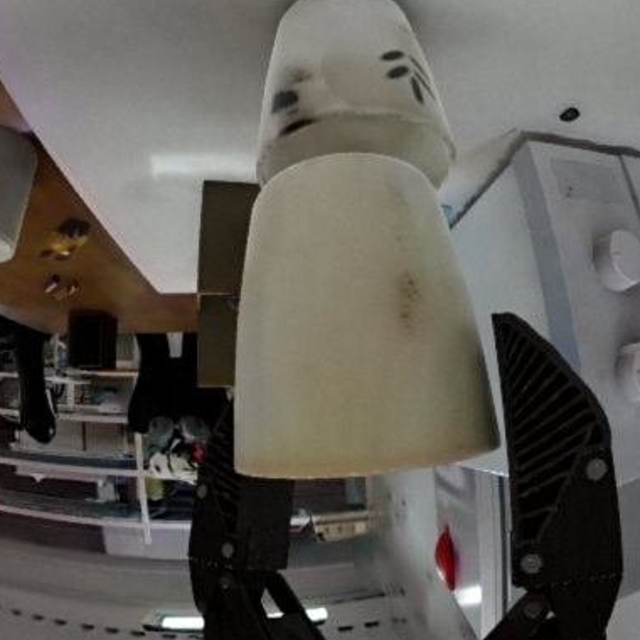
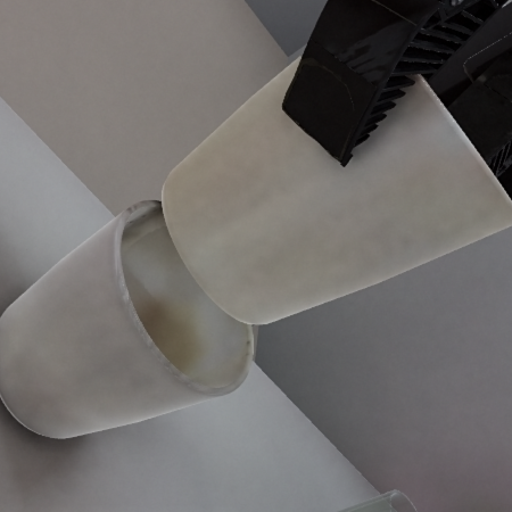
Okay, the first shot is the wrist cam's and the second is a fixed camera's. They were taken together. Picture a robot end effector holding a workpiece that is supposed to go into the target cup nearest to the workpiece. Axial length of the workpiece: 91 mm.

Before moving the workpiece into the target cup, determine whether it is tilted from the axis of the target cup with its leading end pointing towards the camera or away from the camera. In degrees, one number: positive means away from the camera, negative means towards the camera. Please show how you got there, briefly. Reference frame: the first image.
If it were straight, the workpiece would be seen about 63° from end-on
It's seen about 59° from end-on
Its back end leans 63 - 59 = 4° towards the camera, so its leading end points away from the camera
=> +4

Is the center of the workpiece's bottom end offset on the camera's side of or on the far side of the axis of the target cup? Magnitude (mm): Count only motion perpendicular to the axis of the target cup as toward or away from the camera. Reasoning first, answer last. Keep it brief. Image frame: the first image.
The first image: leading end at (345, 204), target cup at (357, 175)
The second image: leading end at (215, 247), target cup at (191, 289)
Let g be the gap along the axis, d the offset away from the first image's camera, and s the offset to the right in the first image
s ≈ -5.8 mm
In the first image it looks 10.4 mm out along the axis: 0.85 g + 0.52 d + 0.01 s = 10.4
In the second image it looks 15.8 mm out along the axis: 0.85 g - 0.39 d + 0.35 s = 15.8
Solving: g = 17.3 mm, d = -8.1 mm
=> 8.1 mm to the camera's side

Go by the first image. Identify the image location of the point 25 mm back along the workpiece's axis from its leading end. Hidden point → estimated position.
(350, 266)

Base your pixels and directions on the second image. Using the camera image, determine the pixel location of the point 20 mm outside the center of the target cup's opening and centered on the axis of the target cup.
(231, 267)

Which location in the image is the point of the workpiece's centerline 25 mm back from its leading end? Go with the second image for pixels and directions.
(268, 214)

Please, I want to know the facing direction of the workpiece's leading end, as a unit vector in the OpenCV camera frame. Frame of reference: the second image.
[-0.73, 0.53, 0.43]

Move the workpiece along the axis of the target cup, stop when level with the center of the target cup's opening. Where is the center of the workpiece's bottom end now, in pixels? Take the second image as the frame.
(182, 265)

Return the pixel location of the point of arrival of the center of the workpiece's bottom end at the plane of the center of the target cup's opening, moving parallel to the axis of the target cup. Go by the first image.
(341, 165)

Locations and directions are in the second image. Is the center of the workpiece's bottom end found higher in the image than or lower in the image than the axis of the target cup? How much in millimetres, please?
9.7 mm higher

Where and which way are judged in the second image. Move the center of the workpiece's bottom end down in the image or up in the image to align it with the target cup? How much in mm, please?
9.7 mm down
